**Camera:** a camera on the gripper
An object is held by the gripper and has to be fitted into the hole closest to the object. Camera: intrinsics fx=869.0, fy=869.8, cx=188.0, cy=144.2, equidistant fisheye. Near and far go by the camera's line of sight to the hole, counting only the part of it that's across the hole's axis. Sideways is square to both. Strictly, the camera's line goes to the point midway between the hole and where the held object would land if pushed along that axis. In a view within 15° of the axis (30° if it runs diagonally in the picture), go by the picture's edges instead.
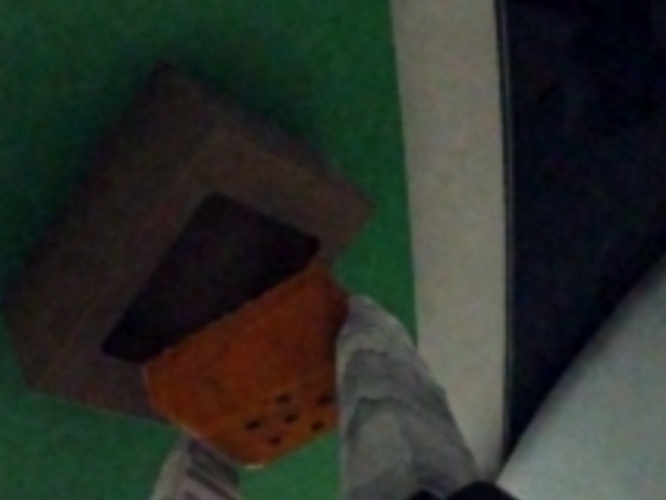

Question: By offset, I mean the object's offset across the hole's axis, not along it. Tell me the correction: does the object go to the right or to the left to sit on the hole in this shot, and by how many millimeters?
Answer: To the left, 3.0 millimeters

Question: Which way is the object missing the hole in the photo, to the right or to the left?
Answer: It's missing it to the right.

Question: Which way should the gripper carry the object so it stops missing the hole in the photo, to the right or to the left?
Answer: It should carry it to the left.

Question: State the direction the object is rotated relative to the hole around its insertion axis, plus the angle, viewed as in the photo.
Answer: clockwise, 17°

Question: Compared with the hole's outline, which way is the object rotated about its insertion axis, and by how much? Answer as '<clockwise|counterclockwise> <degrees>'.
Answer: clockwise 17

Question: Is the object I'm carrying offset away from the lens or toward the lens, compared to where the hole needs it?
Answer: It's offset away from the lens.

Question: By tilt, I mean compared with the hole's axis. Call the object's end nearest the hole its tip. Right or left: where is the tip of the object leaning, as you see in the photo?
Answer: right

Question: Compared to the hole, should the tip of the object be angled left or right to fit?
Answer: Left.

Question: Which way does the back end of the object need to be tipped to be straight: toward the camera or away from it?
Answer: The back end needs to be tipped toward the camera.

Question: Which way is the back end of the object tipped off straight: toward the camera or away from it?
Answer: The back end is tipped away from the camera.

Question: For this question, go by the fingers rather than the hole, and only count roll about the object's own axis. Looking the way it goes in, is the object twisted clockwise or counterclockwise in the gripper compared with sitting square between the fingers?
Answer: It's twisted clockwise in the gripper.

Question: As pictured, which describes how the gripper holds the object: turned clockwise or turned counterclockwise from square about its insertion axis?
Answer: It's held turned clockwise from square.

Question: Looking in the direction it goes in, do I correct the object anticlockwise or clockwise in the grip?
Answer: anticlockwise
